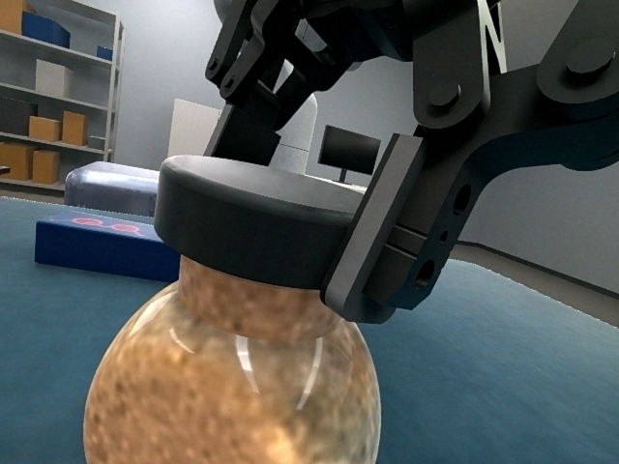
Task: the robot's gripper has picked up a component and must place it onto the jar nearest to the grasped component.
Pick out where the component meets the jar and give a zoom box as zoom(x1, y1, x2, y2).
zoom(70, 20, 410, 360)
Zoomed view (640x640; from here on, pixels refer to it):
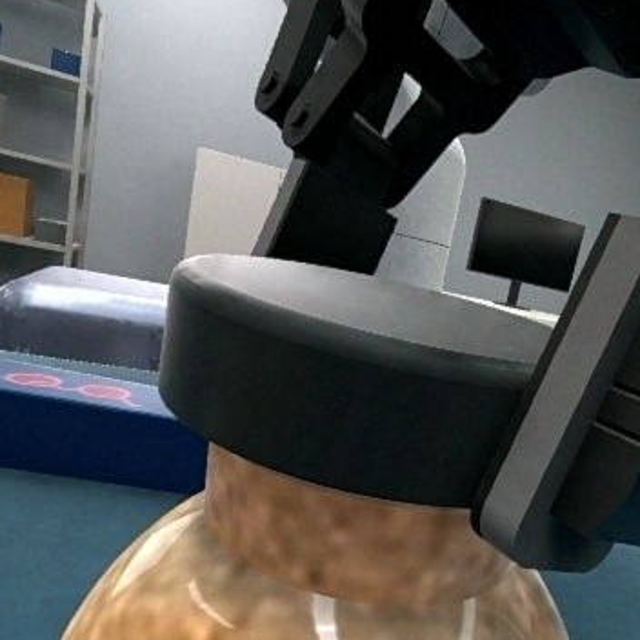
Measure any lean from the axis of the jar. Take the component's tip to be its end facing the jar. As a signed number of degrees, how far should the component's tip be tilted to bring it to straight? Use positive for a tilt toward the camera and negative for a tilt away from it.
+3°
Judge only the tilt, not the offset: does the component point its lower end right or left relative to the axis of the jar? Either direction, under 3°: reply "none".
none
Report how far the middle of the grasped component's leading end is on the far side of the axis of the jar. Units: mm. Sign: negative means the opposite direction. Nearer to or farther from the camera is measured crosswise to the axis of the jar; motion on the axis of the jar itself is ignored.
-6
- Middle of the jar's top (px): [382, 440]
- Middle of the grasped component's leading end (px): [385, 409]
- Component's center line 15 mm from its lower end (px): [406, 315]
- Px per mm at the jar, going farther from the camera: 1.7
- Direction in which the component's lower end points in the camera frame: [-0.24, 0.94, 0.26]
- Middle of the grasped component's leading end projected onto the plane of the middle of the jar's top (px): [377, 449]
